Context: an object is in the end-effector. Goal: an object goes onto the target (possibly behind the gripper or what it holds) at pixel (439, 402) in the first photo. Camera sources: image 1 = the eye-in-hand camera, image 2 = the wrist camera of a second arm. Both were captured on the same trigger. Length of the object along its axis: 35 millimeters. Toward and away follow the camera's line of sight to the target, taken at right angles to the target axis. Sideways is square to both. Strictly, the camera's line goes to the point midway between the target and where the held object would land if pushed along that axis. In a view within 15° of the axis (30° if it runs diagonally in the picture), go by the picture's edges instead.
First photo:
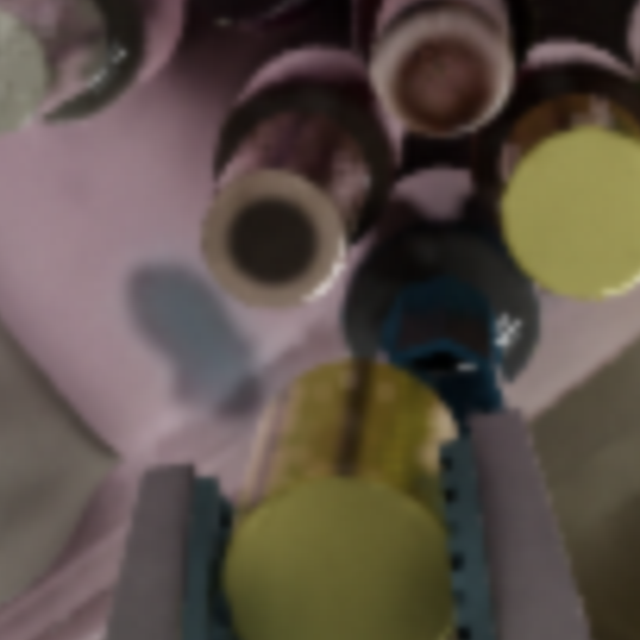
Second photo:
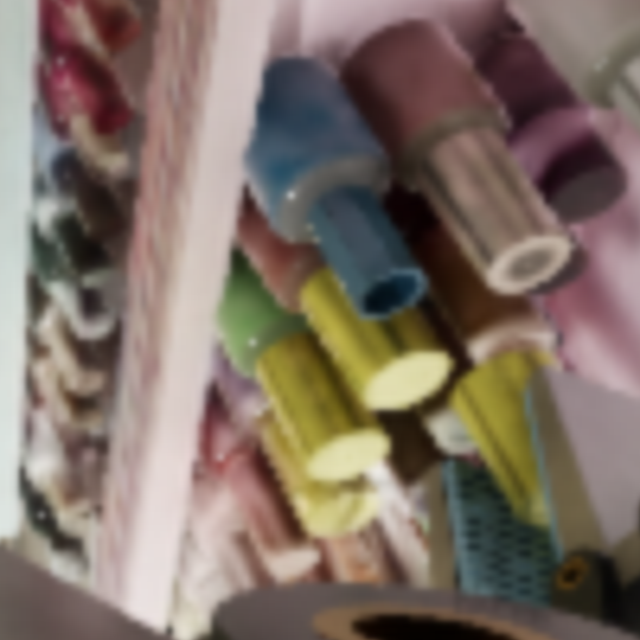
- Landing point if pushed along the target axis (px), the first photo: (371, 356)
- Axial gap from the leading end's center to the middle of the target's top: 35.8 mm
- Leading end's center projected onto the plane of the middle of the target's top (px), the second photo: (436, 276)
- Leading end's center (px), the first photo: (356, 455)
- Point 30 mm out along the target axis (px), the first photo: (437, 489)
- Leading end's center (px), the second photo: (502, 381)
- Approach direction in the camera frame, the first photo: [0.05, -0.05, 1.00]
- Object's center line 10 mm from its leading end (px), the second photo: (522, 413)
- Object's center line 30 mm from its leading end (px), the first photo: (344, 566)
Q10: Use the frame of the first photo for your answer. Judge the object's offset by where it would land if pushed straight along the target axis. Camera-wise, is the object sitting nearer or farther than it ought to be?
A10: nearer
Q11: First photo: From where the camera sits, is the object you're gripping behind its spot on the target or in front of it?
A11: In front
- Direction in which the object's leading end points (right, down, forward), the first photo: [0.04, -0.03, 1.00]
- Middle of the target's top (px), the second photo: (389, 294)
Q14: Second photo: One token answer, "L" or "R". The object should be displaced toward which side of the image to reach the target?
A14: L
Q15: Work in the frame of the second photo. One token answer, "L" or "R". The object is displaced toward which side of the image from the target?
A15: R
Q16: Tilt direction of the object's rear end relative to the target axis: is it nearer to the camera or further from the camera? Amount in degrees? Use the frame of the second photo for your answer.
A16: Further, 1 deg
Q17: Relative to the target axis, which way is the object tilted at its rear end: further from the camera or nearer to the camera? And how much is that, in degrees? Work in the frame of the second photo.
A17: Further, 1 deg
